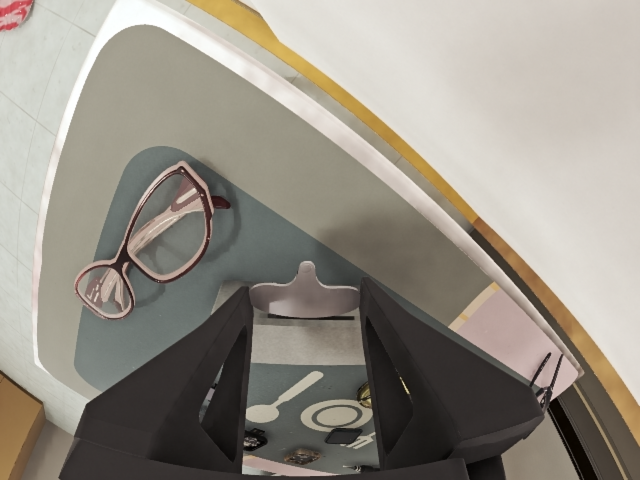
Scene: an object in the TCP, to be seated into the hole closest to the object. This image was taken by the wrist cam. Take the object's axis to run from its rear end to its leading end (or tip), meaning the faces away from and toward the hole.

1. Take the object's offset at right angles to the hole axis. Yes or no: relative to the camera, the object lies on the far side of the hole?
No

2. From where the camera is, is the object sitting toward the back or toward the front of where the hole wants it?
front

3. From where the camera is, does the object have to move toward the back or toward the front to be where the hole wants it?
back

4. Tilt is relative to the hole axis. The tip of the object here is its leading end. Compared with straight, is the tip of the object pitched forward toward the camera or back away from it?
The tip is pitched back away from the camera.

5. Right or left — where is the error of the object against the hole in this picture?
Left

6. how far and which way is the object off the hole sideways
4 mm left
